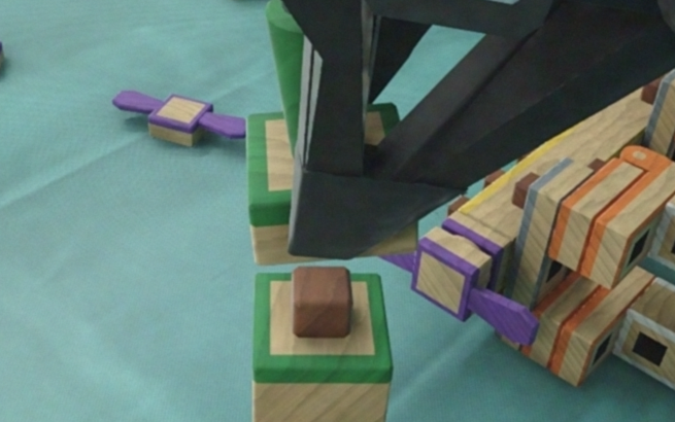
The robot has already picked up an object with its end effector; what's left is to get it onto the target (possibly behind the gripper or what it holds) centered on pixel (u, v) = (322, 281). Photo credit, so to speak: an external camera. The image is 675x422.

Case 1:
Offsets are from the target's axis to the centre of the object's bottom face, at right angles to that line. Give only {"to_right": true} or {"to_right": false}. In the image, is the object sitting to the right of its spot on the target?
{"to_right": true}
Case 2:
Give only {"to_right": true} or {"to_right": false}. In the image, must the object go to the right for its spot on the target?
{"to_right": false}
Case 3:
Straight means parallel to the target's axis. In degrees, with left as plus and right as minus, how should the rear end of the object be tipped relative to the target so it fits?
-5°
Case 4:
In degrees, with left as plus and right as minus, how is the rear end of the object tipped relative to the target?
+5°
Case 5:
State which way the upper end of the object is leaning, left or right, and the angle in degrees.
Left, 5 degrees
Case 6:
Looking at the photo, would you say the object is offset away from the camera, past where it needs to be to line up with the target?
No
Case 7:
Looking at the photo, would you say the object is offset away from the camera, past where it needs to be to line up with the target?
No
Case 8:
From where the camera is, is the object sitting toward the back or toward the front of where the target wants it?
front
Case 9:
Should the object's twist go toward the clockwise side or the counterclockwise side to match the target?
clockwise
